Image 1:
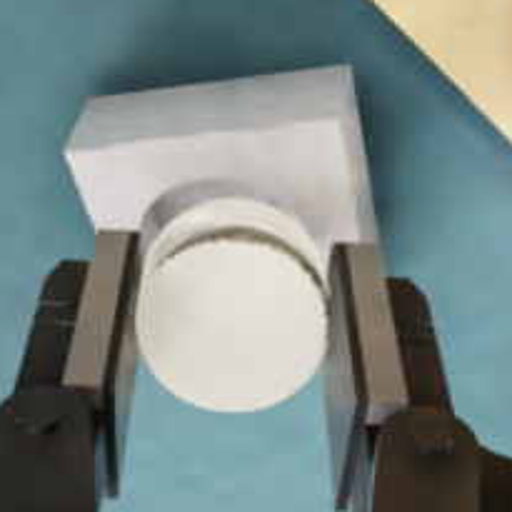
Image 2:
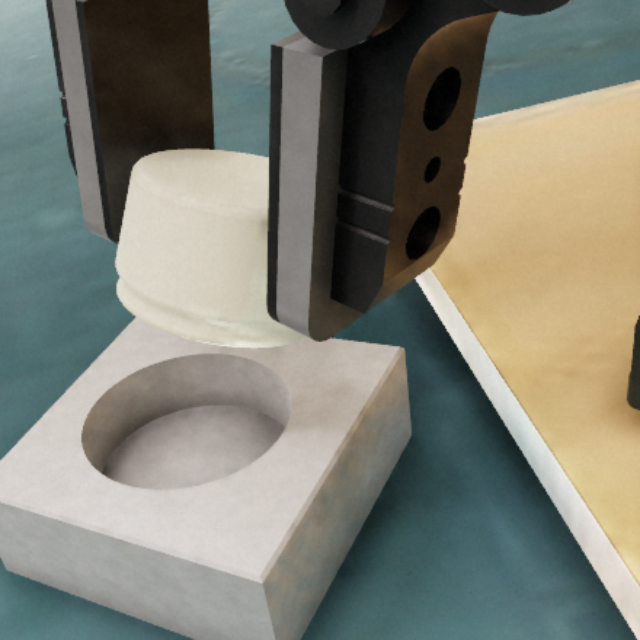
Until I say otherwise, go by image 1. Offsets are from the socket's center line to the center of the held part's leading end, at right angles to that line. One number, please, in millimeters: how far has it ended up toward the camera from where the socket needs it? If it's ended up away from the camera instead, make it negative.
+8.7 mm

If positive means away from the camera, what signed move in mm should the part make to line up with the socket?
+8.7 mm

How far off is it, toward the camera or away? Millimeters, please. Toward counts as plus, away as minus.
+8.7 mm

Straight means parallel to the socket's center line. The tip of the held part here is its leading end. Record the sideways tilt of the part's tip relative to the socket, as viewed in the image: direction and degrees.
Left, 5°

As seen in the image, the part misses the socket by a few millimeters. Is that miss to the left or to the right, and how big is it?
To the right, 2.7 mm

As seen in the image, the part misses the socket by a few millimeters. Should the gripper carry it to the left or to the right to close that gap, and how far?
To the left, 2.7 mm

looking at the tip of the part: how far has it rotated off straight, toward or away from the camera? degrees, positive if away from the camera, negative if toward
+21°

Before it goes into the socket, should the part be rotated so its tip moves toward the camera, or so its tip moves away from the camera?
It should be rotated so its tip moves toward the camera.
